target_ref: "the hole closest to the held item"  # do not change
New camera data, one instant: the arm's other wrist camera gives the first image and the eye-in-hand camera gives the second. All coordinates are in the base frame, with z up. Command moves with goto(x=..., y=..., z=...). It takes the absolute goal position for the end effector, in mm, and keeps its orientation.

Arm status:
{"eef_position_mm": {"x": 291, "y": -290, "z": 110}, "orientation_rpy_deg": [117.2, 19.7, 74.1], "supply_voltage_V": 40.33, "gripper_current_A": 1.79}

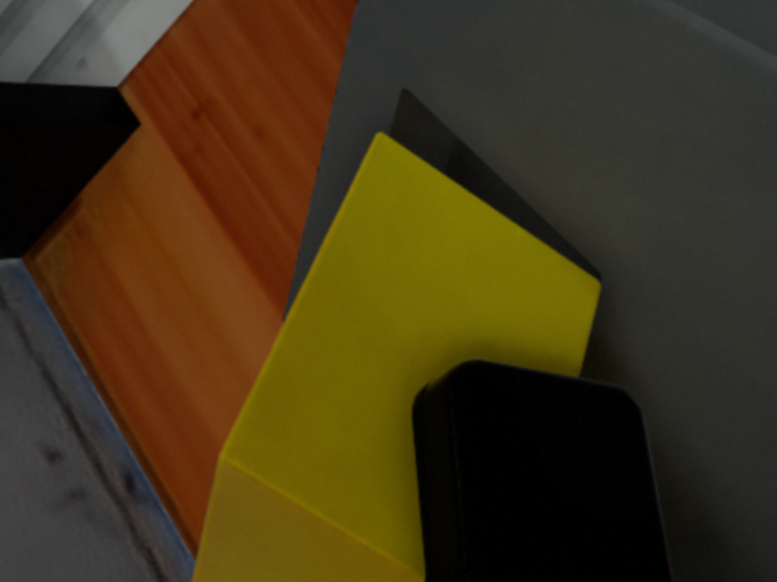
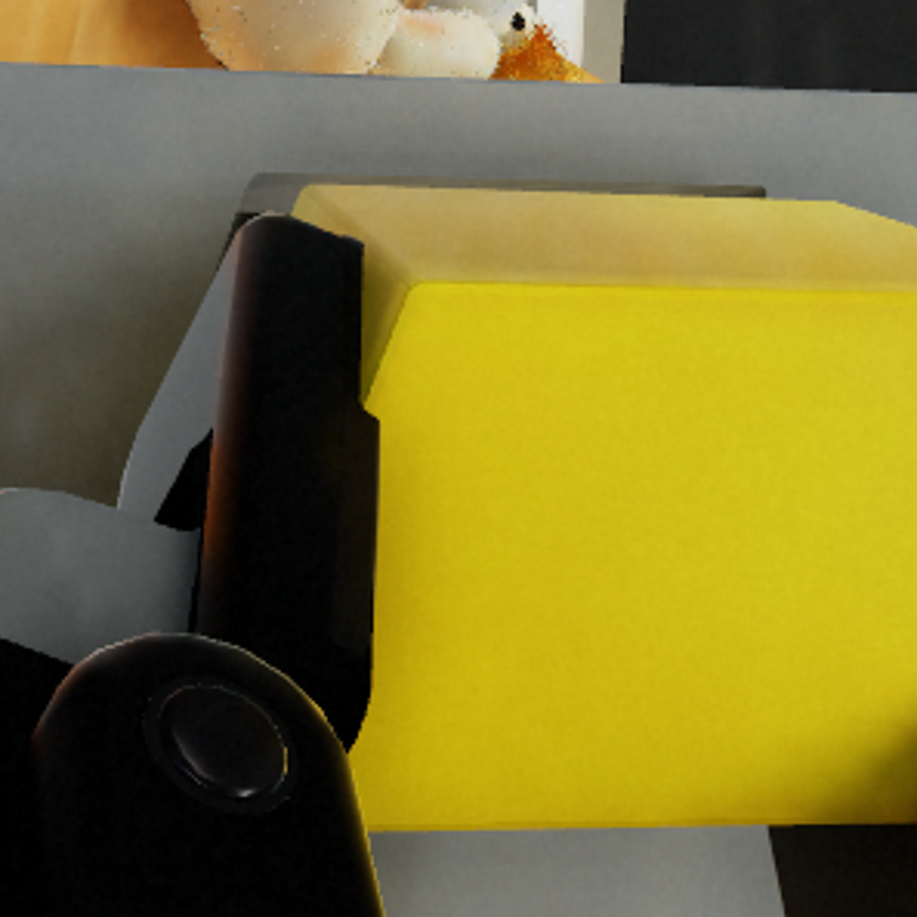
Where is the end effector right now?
{"x": 291, "y": -290, "z": 110}
